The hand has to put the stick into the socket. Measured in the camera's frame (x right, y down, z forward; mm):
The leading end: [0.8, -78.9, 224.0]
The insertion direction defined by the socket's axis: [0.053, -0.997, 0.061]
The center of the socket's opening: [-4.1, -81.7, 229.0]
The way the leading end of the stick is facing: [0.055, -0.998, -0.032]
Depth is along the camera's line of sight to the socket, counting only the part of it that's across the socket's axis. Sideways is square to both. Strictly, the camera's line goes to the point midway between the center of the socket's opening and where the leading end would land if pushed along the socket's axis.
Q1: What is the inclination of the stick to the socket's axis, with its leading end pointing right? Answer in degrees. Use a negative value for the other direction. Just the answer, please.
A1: 0

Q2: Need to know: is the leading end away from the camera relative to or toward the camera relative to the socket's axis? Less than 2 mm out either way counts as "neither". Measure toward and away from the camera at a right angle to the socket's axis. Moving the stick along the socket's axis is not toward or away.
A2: Toward

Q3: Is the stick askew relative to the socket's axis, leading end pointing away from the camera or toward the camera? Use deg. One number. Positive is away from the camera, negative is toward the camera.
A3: -5

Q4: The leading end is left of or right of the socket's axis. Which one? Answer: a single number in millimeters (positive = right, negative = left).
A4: 5.0
